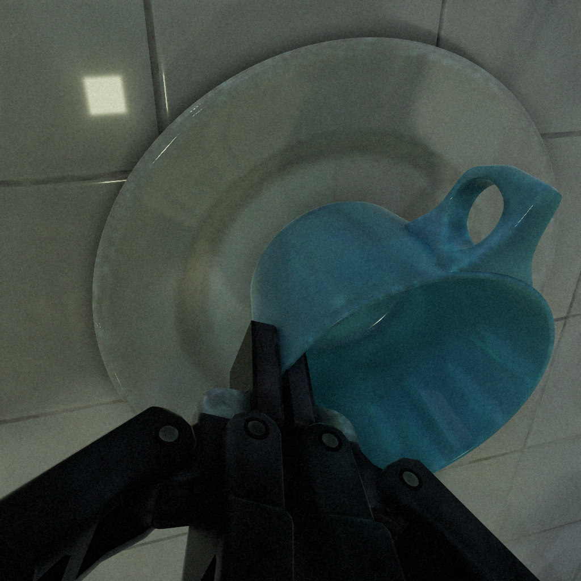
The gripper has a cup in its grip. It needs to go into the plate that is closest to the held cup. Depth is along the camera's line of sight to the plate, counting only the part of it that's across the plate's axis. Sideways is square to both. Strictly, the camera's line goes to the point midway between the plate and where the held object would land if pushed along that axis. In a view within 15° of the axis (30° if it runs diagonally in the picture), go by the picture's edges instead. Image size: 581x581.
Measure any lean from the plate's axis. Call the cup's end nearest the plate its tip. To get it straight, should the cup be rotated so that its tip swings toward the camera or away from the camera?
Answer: Away from the camera
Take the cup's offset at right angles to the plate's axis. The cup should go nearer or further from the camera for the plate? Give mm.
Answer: Further, 25.8 mm.
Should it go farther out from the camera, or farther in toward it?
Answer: Farther out from the camera, 25.8 mm.
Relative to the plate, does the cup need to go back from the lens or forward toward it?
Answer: Back from the lens, 25.8 mm.
